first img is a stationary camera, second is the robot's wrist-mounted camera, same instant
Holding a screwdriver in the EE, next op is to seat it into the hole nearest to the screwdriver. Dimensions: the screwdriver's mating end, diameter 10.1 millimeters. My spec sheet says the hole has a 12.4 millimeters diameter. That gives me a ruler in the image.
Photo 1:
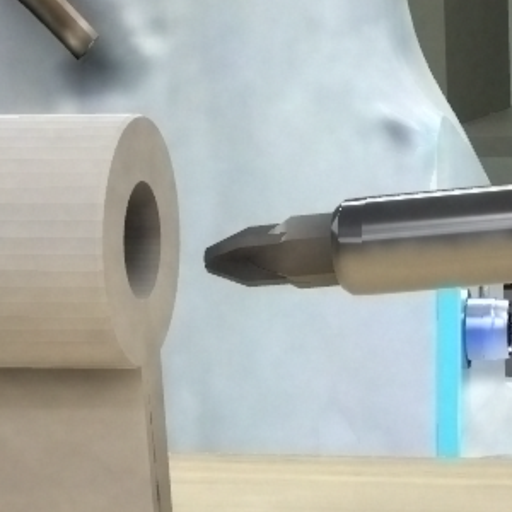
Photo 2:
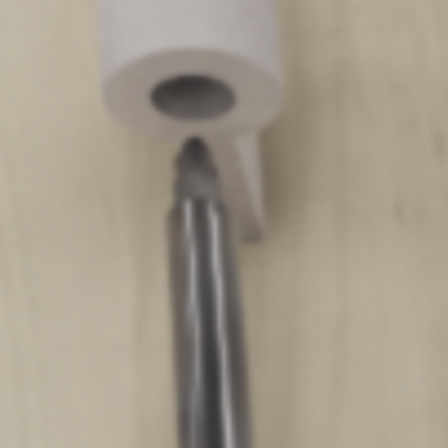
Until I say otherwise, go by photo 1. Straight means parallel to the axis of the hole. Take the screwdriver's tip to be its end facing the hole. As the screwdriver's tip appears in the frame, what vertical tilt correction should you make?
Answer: Tip tilted up

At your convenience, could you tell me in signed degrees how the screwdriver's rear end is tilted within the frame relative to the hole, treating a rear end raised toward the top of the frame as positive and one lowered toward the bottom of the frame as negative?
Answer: +5°

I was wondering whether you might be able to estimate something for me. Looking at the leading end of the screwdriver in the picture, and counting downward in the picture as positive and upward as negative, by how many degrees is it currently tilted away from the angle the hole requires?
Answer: +5°

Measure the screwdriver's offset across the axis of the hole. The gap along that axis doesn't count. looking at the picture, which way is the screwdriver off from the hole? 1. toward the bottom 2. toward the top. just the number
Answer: 1

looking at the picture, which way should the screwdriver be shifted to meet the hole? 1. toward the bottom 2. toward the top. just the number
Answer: 2

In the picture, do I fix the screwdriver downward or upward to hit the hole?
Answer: Fix it upward in the picture.
